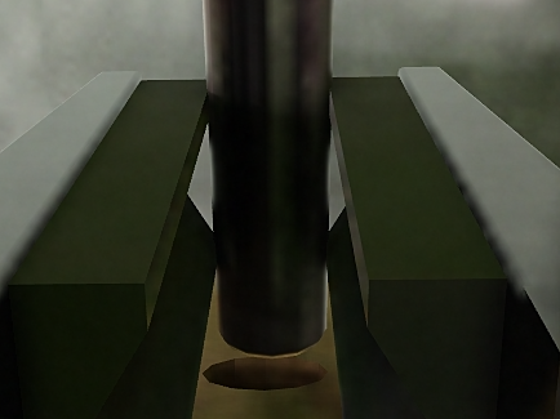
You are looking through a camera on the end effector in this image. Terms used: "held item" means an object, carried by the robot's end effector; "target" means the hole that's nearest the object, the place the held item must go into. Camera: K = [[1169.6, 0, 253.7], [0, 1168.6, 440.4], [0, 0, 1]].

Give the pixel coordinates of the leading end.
(272, 339)

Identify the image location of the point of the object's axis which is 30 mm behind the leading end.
(269, 92)

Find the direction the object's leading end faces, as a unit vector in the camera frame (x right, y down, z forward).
[0.02, 0.78, 0.62]

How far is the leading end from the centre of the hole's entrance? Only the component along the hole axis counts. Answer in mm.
3.5 mm

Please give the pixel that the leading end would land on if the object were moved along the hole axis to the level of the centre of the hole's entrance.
(272, 367)

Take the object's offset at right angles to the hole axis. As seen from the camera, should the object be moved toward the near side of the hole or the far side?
near

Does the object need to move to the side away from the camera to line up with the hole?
No

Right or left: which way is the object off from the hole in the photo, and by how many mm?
Right, 0.9 mm

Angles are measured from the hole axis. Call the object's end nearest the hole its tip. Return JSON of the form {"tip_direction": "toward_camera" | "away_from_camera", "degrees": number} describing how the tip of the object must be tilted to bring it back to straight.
{"tip_direction": "toward_camera", "degrees": 15}

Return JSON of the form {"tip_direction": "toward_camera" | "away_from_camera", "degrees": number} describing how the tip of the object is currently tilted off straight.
{"tip_direction": "away_from_camera", "degrees": 15}
